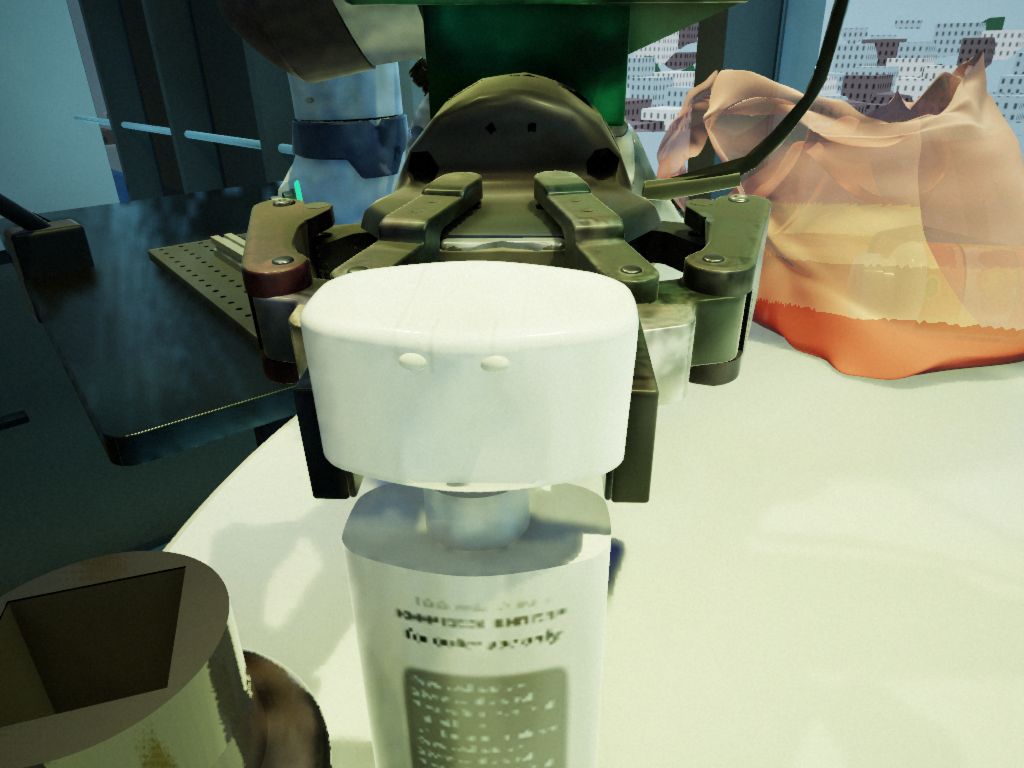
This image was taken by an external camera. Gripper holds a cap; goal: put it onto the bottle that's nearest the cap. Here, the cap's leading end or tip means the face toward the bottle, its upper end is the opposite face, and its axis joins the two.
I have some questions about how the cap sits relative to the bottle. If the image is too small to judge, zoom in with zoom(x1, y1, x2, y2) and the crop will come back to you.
zoom(270, 270, 670, 670)
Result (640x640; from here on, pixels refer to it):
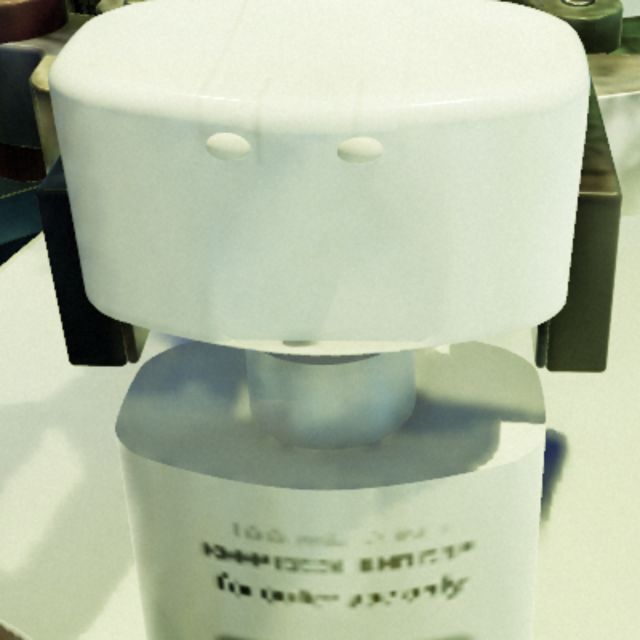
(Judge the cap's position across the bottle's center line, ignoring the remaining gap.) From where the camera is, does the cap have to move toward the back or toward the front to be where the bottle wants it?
back
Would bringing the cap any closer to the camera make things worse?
Yes
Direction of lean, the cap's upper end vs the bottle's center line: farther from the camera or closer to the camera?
closer
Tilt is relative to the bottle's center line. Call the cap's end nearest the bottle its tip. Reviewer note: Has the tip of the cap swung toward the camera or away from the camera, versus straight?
The tip has swung 3° away from the camera.
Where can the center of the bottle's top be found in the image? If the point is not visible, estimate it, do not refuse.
[329, 315]
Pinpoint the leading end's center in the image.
[329, 261]
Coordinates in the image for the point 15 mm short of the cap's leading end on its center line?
[323, 123]
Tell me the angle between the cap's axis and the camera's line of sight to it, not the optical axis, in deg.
57
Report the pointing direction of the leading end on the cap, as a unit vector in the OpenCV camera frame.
[0.01, 0.88, 0.48]
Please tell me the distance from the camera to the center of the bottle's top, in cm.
11.9 cm
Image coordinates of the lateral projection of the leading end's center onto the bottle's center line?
[326, 240]
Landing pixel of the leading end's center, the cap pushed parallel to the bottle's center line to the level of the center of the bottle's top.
[332, 339]
